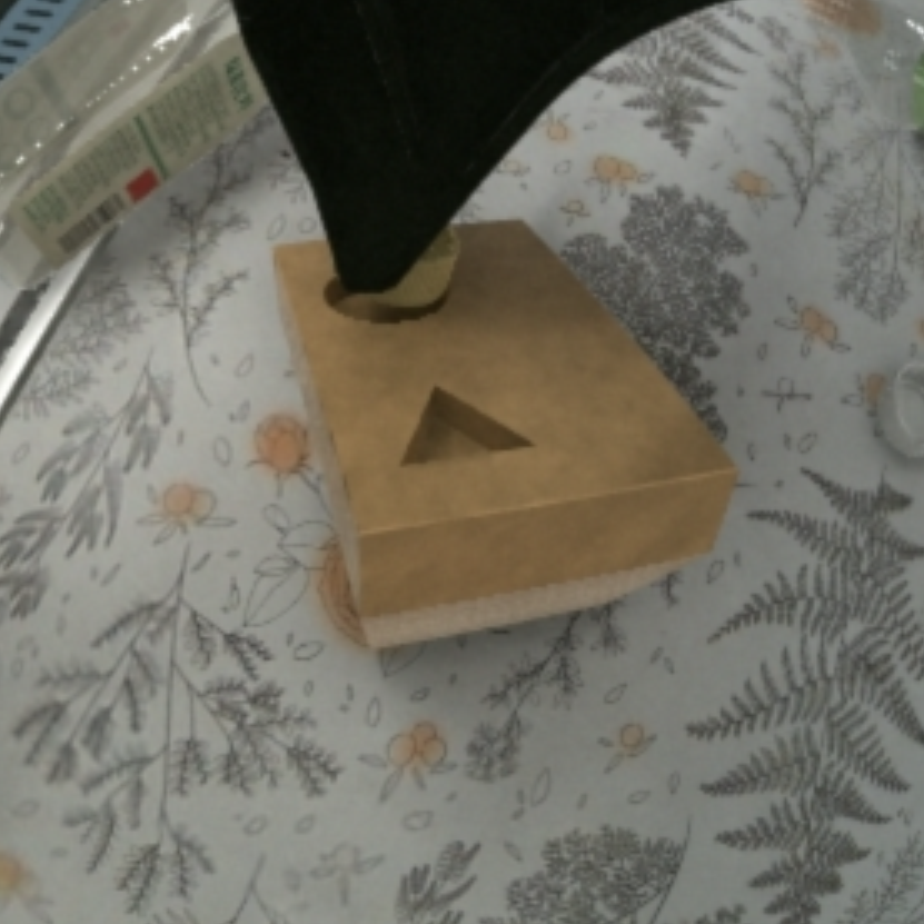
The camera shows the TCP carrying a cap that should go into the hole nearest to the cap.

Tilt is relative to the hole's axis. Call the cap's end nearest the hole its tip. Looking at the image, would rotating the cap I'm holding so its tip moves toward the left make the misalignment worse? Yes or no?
Yes

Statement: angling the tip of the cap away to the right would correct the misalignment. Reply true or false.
true

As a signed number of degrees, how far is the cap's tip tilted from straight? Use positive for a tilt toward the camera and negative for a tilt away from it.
-5°

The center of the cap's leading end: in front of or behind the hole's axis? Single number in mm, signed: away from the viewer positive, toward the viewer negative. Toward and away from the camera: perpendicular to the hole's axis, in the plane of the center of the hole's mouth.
0.3

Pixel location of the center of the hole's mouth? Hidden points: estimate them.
(386, 291)

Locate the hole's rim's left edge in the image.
(323, 292)

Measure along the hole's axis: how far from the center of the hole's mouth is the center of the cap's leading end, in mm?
4.5 mm

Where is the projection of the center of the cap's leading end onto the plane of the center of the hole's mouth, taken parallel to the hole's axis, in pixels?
(387, 290)
